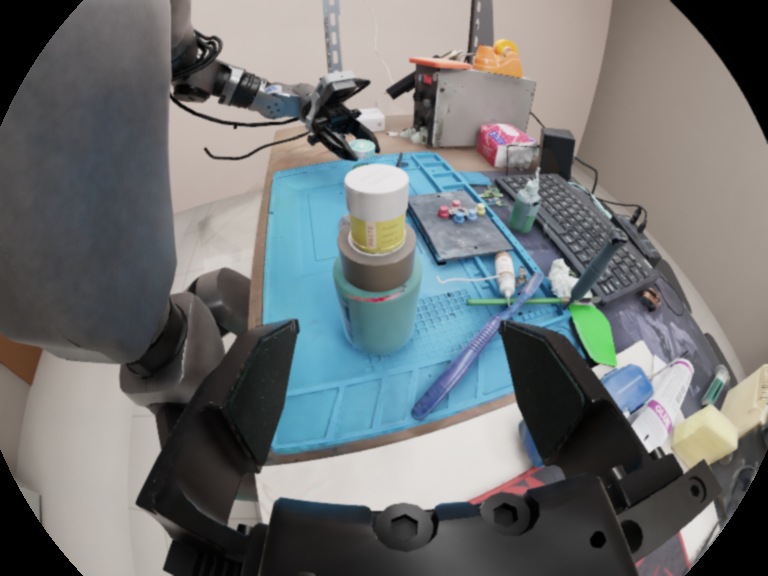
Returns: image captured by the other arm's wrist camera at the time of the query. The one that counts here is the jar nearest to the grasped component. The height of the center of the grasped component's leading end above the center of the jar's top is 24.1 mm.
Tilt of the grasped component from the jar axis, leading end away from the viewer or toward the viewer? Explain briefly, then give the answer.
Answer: If it were straight, the grasped component would be seen about 68° from end-on
It's seen about 61° from end-on
Its rear end leans 68 - 61 = 7° toward the viewer, so its leading end points away from the viewer
Final answer: Away
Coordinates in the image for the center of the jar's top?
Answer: (363, 167)
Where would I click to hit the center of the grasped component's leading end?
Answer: (361, 152)
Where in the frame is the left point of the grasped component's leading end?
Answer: (347, 152)
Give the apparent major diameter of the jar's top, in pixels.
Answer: 22 px
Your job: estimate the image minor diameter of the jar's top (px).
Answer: 9 px
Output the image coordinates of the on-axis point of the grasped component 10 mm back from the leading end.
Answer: (361, 146)
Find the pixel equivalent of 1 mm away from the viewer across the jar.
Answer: 0.3
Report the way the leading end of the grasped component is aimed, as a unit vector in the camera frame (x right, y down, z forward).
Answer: [-0.09, 0.56, 0.82]
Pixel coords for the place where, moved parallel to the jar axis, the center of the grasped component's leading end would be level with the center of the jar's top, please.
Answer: (362, 167)
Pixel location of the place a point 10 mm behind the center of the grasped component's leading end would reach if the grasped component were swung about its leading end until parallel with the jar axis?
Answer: (361, 146)
